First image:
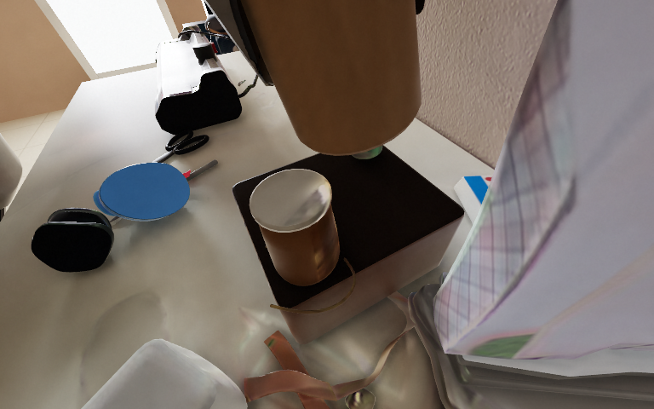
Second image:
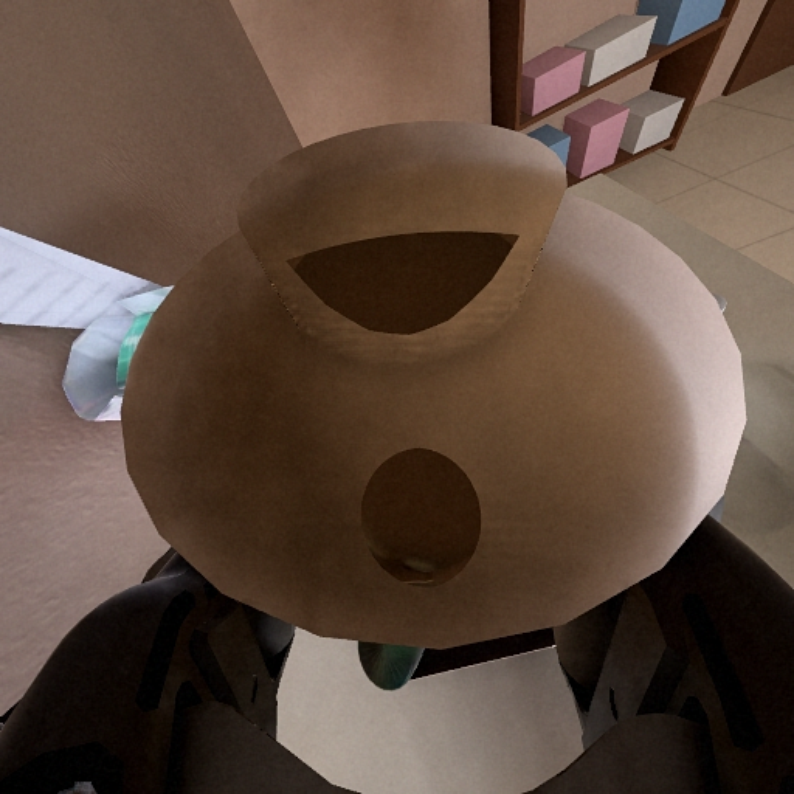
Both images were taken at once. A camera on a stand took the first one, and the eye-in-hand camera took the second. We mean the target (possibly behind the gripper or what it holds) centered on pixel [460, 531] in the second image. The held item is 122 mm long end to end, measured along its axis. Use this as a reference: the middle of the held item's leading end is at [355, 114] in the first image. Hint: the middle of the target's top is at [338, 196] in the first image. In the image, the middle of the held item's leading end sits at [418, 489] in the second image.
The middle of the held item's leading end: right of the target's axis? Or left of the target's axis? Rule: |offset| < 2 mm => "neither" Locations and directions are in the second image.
left
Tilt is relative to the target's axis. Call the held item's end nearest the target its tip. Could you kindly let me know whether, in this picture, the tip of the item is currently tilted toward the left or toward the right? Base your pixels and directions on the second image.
The tip is tilted toward the left.
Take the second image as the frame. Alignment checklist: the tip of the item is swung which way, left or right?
left
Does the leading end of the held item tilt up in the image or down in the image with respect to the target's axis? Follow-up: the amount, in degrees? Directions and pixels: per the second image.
1° down
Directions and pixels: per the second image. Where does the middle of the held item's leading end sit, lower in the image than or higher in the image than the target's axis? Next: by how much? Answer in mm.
15.7 mm higher
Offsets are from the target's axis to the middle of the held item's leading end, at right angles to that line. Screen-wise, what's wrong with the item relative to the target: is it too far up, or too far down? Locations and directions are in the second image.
It's too far up on the screen.
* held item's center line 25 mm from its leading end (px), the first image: [344, 71]
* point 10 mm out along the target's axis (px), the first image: [338, 188]
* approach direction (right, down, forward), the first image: [0.06, 0.68, 0.73]
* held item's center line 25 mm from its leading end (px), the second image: [417, 477]
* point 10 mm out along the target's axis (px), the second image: [458, 530]
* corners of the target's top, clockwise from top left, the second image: [349, 477], [520, 411], [650, 624], [381, 688]
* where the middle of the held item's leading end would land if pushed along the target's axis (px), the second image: [446, 507]
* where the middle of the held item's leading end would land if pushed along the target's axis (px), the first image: [353, 208]
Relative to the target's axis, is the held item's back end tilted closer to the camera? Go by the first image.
yes
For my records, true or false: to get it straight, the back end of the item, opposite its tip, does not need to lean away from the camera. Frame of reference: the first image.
False
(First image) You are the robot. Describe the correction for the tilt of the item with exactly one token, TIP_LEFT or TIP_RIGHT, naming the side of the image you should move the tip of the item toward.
TIP_LEFT
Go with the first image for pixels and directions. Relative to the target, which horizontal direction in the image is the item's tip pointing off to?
Right
